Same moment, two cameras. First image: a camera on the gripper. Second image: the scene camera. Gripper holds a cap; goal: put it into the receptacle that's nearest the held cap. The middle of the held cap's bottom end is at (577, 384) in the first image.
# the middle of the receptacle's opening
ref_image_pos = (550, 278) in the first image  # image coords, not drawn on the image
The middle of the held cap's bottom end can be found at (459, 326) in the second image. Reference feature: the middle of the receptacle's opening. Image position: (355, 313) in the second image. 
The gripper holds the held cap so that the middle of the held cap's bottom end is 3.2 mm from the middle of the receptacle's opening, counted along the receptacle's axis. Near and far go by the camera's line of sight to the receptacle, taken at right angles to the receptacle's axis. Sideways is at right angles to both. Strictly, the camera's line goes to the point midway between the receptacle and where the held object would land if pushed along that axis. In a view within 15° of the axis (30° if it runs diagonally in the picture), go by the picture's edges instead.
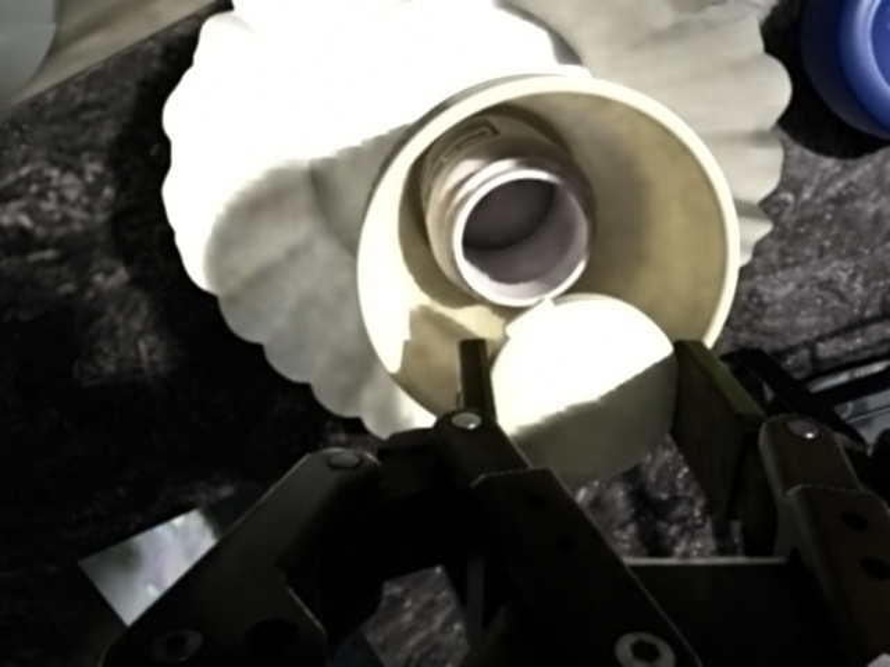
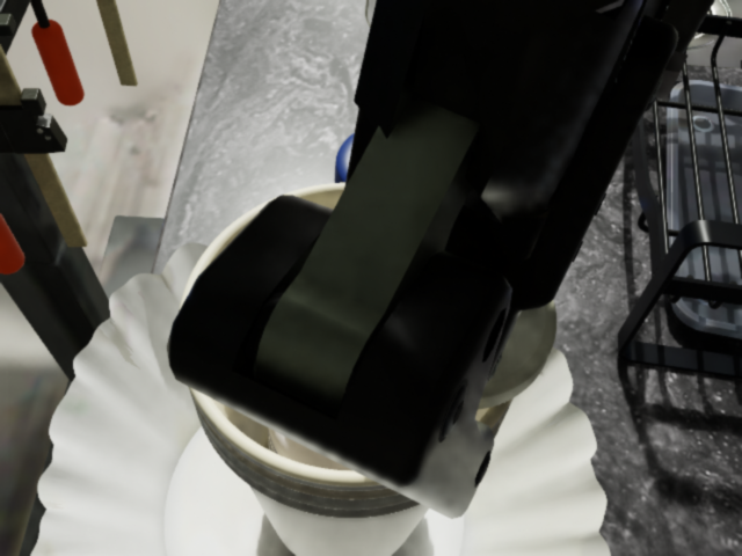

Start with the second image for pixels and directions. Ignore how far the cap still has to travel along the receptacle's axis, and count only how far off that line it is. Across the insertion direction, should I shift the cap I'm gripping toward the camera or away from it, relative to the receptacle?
I should shift it away from the camera.
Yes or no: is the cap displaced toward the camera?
Yes
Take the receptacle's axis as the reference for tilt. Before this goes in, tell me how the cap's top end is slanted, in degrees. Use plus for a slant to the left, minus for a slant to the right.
+3°
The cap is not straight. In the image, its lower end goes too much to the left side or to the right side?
right
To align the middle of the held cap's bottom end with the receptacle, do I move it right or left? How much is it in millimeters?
25.3 mm left
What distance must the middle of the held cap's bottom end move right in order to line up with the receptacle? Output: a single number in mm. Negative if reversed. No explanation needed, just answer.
-25.3
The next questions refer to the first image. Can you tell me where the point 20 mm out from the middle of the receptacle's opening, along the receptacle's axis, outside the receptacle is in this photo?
(568, 308)
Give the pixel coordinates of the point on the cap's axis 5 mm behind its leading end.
(581, 392)
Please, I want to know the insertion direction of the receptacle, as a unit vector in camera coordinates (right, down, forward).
[-0.05, -0.36, 0.93]
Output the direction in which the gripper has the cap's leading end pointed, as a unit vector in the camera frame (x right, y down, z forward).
[-0.02, -0.32, 0.95]
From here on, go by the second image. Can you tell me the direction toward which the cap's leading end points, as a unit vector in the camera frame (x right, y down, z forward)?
[0.02, 0.55, 0.83]
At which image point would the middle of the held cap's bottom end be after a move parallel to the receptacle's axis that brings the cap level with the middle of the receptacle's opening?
(457, 333)
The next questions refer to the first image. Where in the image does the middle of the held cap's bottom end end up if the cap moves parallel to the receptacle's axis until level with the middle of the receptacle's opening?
(574, 378)
